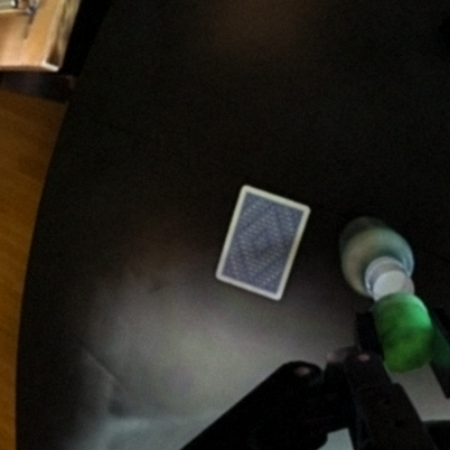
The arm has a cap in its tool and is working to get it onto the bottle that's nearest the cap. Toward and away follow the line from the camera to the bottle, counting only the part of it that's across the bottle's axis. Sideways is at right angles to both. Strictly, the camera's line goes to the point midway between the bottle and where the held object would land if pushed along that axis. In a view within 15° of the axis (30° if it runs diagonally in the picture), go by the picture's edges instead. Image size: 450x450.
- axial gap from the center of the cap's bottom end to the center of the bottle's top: 30.3 mm
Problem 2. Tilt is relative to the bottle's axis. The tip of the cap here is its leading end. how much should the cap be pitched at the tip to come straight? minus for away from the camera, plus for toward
-16°
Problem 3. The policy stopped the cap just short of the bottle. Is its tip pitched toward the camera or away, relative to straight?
Its tip is pitched toward the camera.
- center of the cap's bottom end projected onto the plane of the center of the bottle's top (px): (387, 296)
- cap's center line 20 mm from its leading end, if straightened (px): (404, 333)
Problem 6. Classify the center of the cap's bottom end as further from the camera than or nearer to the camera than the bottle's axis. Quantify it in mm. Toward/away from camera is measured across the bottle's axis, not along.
further, 1.1 mm
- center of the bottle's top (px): (393, 291)
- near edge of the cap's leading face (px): (384, 295)
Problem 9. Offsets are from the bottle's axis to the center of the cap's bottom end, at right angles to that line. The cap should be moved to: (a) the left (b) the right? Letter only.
b
